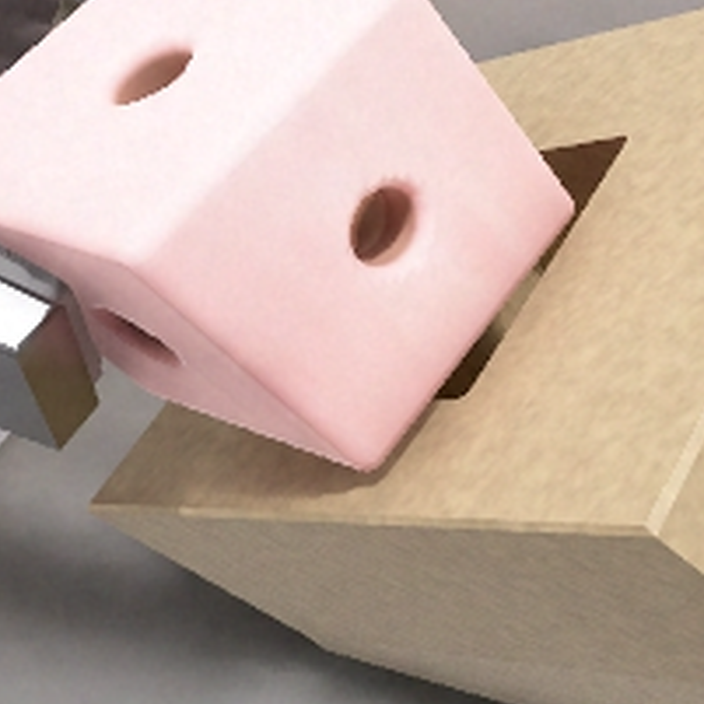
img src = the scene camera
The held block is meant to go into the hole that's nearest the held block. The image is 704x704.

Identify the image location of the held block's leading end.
(370, 301)
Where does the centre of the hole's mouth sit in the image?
(450, 269)
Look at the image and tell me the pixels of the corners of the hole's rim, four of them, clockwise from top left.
(440, 168), (631, 134), (464, 399), (268, 406)
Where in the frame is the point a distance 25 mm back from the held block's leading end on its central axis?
(185, 111)
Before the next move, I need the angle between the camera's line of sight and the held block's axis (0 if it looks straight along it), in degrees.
53°
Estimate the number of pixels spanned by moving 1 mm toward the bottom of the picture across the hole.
10.9
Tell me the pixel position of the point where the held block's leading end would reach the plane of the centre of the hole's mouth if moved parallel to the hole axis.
(405, 329)
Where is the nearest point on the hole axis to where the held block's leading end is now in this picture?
(417, 241)
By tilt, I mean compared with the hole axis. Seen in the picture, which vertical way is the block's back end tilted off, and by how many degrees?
Up, 6°
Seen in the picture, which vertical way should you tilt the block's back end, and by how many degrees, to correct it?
Down, 6°
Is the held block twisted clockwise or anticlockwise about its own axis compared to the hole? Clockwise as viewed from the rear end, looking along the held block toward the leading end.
clockwise
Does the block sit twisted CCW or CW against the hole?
It sits twisted 7° CW.
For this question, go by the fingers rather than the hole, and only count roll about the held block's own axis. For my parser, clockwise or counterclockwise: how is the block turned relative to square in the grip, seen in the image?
clockwise
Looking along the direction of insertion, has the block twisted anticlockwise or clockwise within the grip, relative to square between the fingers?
clockwise
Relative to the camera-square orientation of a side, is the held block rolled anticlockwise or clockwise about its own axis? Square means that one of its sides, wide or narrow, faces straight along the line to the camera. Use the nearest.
anticlockwise
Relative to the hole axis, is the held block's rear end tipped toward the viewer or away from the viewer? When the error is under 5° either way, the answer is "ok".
toward
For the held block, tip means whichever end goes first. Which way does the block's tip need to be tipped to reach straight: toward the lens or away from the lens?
Toward the lens, by 15°.
